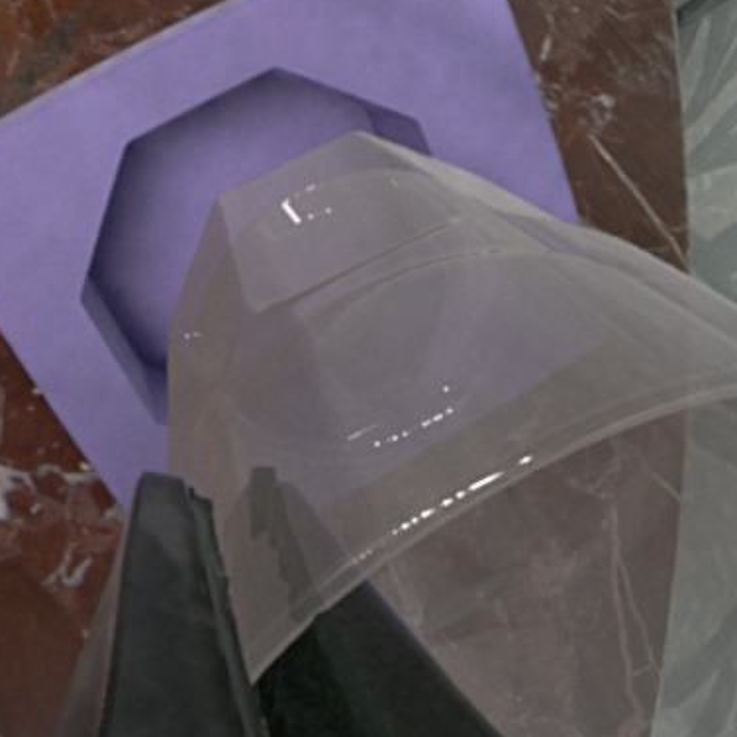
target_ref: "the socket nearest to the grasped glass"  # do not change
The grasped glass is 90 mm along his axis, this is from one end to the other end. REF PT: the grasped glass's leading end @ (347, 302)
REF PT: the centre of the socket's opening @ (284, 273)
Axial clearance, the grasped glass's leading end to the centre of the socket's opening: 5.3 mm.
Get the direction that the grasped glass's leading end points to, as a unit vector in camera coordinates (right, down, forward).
[-0.23, -0.51, 0.83]

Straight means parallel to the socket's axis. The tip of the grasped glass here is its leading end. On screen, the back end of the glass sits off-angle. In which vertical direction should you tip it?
Up

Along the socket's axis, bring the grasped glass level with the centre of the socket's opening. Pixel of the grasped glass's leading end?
(338, 293)

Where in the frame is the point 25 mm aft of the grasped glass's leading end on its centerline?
(392, 375)

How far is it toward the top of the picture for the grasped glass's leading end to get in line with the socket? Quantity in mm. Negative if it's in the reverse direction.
4.9

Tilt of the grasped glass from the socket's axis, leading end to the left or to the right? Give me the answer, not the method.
Right

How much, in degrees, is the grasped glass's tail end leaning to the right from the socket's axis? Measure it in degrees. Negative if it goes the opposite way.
-1.8
